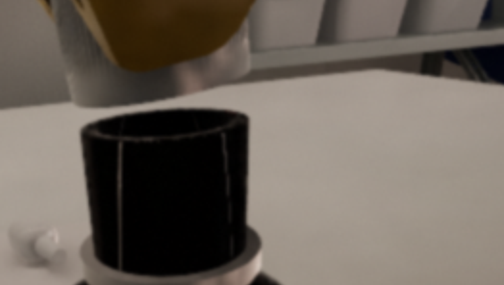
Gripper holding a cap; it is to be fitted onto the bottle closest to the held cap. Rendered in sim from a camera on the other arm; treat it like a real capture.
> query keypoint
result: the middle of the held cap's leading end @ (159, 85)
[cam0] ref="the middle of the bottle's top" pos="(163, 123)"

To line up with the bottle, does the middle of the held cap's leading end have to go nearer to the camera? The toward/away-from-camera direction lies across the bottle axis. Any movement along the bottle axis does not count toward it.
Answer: Yes
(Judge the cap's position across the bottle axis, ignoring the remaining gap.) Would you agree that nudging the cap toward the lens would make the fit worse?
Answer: No
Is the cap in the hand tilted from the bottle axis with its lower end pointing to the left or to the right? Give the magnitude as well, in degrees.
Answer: Right, 6°
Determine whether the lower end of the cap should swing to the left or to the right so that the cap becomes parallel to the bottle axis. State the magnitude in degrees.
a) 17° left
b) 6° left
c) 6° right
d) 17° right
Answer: b
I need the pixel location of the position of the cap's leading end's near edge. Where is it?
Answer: (160, 100)
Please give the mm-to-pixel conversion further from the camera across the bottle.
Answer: 1.3
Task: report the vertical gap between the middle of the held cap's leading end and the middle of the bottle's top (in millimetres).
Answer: 3.6 mm
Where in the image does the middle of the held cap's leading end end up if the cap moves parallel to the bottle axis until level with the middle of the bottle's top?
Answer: (160, 109)
